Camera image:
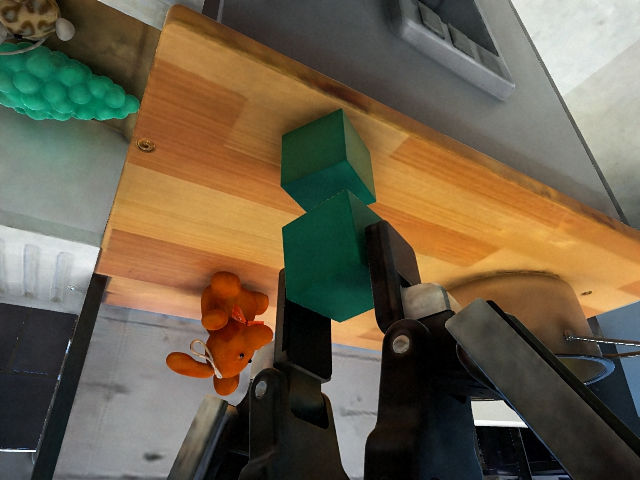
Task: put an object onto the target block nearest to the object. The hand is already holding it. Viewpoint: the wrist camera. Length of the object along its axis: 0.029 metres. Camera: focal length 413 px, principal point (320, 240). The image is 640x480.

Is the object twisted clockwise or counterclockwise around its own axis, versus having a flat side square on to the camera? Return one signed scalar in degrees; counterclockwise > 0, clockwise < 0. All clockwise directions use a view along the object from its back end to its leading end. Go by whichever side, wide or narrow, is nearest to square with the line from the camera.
31

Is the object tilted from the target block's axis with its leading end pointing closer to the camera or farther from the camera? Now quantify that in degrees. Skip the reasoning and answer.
farther, 3°

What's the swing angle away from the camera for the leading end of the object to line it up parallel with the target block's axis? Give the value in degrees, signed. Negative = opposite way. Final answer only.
-3

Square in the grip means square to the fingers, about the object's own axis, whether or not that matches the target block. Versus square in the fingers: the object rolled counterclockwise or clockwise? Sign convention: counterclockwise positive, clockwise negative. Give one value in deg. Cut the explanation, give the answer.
1

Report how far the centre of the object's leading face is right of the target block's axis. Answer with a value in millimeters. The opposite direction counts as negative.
2.1

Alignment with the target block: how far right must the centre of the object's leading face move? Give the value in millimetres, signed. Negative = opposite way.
-2.1

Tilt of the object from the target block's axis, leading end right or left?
left

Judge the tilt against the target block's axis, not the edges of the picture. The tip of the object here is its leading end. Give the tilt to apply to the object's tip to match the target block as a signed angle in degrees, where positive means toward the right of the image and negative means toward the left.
+5°

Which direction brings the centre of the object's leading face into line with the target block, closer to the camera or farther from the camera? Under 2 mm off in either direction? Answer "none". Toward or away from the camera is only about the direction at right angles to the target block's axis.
farther

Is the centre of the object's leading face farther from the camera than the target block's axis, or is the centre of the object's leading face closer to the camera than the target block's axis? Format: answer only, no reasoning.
closer

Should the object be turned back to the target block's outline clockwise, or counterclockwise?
clockwise

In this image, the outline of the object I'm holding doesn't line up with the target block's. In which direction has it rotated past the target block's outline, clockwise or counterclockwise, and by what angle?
Counterclockwise, 9°.
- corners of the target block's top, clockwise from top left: (279, 186), (346, 159), (377, 202), (316, 223)
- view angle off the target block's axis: 51°
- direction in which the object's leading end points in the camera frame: [-0.11, -0.81, 0.58]
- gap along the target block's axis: 20.0 mm
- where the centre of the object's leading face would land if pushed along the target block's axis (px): (334, 184)
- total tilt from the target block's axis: 5°
